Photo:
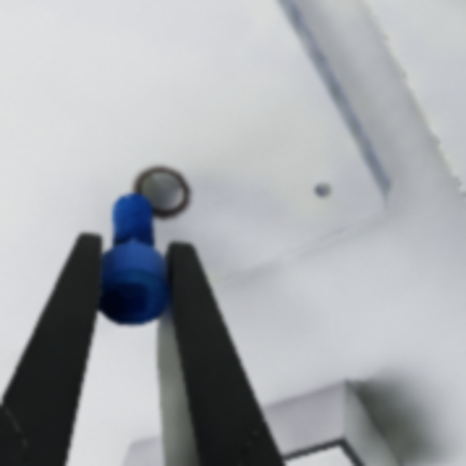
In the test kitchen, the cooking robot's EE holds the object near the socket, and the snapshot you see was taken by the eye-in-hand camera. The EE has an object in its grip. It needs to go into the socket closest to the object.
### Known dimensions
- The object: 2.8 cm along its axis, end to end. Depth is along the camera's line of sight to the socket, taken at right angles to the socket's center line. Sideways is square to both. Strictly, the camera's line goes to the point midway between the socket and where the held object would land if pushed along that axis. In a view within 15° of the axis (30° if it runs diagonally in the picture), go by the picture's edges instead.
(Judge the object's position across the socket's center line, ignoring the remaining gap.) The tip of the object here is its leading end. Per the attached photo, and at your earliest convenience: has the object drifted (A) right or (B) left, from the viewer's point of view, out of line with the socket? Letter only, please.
B
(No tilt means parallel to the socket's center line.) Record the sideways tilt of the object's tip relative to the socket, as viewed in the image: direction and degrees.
Left, 15°
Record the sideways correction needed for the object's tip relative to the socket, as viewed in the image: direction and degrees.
Right, 15°
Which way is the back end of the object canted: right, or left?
It's canted right.
